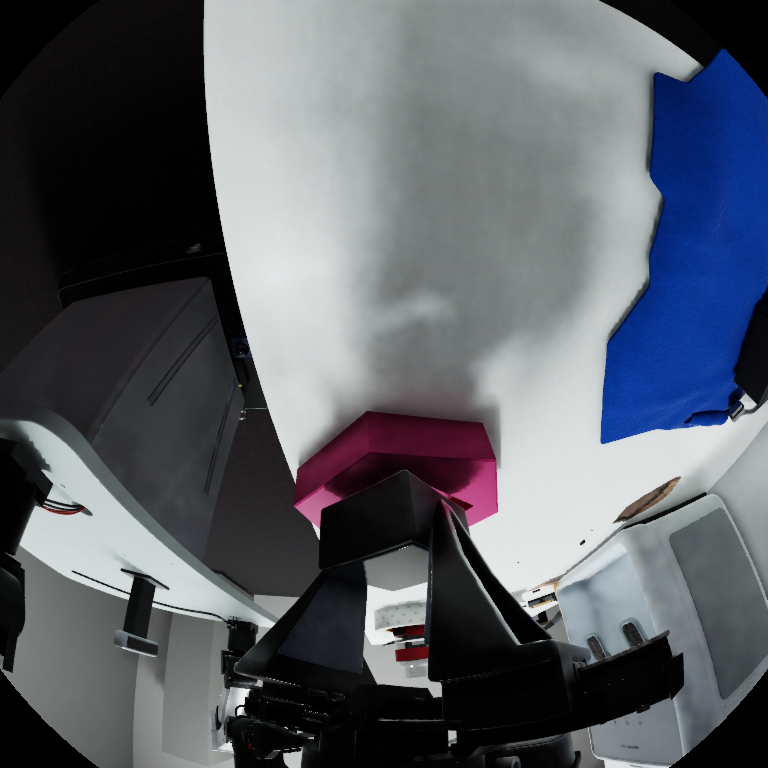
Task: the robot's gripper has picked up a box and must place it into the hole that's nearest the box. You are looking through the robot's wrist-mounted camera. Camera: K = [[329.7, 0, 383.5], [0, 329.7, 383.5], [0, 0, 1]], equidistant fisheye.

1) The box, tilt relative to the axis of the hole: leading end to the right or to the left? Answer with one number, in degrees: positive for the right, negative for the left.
1
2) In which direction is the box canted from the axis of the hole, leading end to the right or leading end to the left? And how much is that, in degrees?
right, 1°
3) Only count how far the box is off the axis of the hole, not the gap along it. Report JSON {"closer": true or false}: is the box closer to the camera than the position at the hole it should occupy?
{"closer": true}
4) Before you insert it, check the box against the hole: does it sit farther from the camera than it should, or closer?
Closer
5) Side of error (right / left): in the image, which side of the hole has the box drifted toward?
Left
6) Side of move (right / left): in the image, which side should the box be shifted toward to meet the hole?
Right
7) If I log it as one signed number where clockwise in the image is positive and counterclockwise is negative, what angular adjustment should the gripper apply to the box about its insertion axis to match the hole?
-8°
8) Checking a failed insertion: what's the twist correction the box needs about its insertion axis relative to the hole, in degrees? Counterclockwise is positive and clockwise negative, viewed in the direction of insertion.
8°
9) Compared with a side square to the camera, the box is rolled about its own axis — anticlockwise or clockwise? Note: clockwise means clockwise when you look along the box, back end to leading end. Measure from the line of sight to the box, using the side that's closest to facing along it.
anticlockwise
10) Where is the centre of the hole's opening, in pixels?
[404, 513]
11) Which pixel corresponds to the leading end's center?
[395, 510]
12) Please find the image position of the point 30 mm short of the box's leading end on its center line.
[400, 570]
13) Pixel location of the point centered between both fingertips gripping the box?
[395, 521]
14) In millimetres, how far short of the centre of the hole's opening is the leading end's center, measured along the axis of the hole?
8 mm
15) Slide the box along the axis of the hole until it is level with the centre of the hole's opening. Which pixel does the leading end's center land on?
[393, 495]
